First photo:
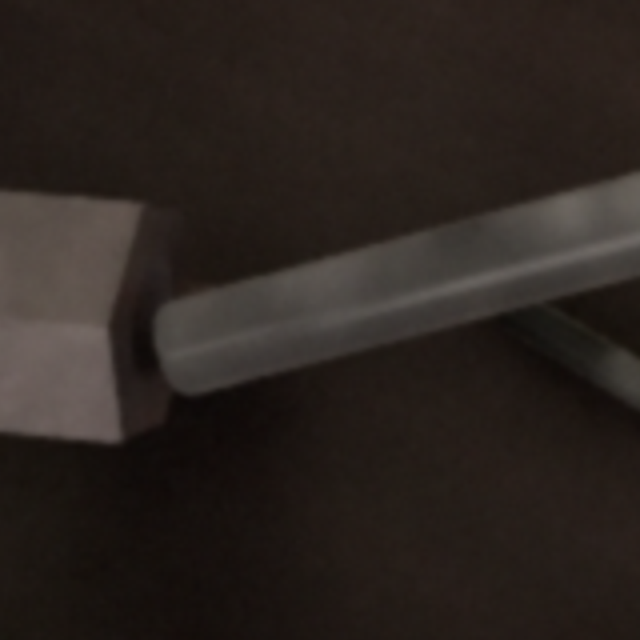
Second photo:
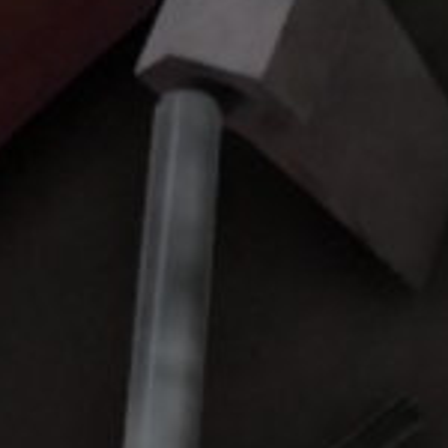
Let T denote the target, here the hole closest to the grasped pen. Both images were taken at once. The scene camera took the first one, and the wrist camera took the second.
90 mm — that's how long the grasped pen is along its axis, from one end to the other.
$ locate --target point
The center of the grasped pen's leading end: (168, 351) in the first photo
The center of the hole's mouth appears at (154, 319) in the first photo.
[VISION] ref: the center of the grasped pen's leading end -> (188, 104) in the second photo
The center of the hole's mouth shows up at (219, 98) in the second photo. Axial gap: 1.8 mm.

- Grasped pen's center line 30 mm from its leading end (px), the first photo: (599, 234)
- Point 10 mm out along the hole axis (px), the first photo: (296, 332)
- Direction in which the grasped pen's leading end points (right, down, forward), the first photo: [-0.96, 0.26, 0.09]
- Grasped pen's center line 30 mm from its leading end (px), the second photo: (166, 378)
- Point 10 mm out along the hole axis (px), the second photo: (185, 184)
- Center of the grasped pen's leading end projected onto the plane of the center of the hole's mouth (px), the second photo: (194, 89)
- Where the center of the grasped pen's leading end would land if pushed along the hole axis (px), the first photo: (143, 349)
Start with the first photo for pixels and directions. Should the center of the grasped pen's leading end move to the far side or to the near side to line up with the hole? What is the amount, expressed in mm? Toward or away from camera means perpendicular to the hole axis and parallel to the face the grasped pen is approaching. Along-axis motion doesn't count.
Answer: Far side, 2 mm
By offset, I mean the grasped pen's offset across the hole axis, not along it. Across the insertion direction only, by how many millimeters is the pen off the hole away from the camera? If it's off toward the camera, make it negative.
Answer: -2 mm
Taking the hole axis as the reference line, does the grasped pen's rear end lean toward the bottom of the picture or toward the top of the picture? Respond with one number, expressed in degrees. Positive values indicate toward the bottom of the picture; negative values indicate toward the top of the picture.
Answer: -20
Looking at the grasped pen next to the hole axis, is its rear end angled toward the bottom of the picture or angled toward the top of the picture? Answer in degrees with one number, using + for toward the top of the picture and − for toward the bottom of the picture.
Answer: 20
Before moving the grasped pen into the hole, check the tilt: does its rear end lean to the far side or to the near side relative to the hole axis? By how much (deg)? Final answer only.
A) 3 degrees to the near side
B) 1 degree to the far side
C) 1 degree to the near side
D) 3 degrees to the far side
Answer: A
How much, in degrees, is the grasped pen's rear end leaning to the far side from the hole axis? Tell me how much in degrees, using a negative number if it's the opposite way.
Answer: -3
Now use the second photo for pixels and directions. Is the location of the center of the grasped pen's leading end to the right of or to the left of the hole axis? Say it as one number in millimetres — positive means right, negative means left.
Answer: -3
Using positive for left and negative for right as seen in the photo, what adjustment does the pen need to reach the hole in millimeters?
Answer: -3 mm
